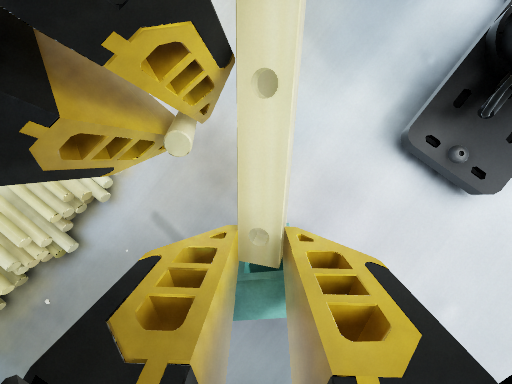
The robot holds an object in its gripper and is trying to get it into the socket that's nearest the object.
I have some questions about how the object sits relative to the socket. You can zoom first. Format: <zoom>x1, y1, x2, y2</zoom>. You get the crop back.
<zoom>70, 90, 350, 370</zoom>
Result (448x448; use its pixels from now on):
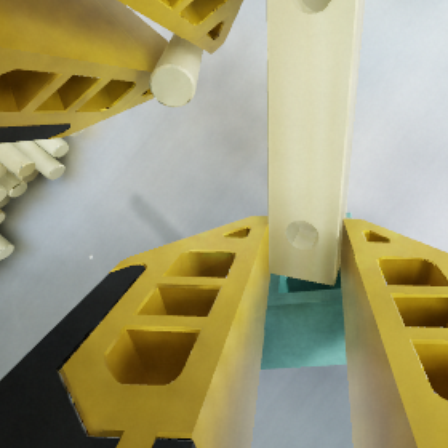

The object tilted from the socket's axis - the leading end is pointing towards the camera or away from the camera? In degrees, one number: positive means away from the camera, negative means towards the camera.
-1.1

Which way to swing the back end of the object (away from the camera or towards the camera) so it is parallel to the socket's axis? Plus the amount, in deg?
1.1 deg towards

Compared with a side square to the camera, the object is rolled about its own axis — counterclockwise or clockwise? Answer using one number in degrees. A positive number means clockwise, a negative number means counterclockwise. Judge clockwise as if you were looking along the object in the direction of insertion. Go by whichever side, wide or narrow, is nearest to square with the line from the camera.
11.7

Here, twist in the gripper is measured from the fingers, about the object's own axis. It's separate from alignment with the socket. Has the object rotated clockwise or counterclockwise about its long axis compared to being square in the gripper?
clockwise

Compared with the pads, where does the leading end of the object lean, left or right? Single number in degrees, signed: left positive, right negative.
1.0

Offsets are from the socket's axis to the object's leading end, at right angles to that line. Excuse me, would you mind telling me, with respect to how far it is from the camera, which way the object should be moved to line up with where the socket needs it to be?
Farther from the camera

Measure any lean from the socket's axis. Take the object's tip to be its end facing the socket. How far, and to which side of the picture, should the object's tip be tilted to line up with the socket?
9.1° to the right

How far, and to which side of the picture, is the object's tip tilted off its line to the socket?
9.1° to the left

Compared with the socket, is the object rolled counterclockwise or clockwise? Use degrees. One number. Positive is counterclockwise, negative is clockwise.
-12.8

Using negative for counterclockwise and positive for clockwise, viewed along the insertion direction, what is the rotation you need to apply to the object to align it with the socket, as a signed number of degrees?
-12.8°
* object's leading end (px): (306, 263)
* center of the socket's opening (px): (311, 271)
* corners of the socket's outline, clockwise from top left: (281, 257), (341, 252), (345, 288), (278, 293)
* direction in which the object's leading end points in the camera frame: [-0.02, 0.91, 0.41]

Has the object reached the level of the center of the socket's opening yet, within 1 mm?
no
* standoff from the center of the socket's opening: 11 mm
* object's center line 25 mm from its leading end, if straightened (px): (294, 181)
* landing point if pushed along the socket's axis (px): (311, 293)
